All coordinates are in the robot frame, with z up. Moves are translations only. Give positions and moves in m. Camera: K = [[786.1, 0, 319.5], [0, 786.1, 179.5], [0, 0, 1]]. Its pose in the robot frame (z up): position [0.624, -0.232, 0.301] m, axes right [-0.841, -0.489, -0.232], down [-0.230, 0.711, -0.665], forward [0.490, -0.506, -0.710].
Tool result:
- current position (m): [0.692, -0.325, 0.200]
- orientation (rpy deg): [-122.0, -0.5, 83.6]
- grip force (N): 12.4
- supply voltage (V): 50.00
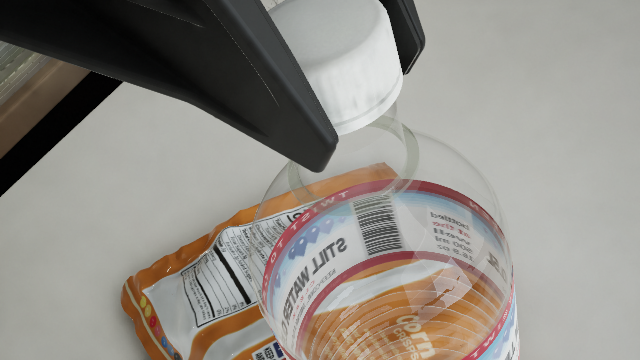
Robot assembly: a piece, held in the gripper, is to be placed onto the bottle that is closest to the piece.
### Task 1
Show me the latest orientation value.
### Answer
[-122.0, -0.5, 83.6]
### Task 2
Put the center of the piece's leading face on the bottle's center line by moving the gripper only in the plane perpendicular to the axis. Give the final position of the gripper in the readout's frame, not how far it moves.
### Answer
[0.693, -0.325, 0.200]
